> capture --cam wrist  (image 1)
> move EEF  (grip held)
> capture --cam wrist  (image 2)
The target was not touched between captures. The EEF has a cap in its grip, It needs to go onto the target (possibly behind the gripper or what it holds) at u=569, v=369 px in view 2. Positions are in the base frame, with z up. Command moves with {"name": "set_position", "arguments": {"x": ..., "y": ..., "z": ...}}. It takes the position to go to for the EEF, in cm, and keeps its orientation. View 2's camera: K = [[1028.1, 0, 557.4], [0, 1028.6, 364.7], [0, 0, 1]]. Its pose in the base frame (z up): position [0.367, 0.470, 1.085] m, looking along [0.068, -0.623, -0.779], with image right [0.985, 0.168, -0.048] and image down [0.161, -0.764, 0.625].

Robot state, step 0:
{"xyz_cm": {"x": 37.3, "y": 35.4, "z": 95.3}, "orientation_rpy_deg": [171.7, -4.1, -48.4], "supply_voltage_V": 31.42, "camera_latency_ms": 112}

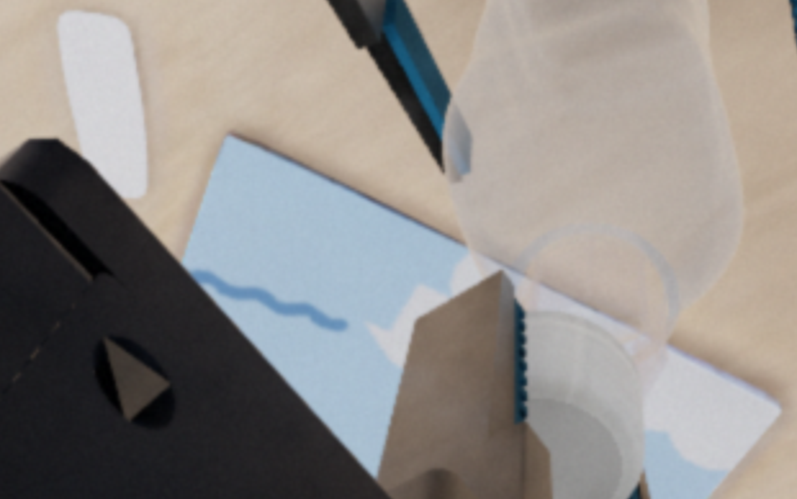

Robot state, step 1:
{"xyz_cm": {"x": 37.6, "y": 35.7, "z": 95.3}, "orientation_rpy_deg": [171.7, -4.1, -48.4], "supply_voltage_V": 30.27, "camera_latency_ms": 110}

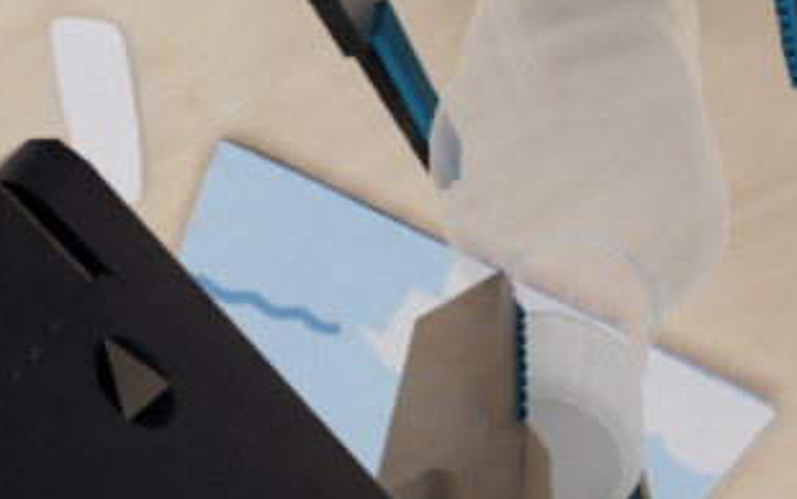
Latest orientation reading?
[171.7, -4.1, -48.4]
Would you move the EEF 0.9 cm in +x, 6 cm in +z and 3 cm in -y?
{"name": "set_position", "arguments": {"x": 38.5, "y": 32.7, "z": 101.3}}
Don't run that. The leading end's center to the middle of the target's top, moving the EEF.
{"name": "set_position", "arguments": {"x": 38.0, "y": 35.8, "z": 94.9}}
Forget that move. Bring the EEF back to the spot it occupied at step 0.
{"name": "set_position", "arguments": {"x": 37.3, "y": 35.4, "z": 95.3}}
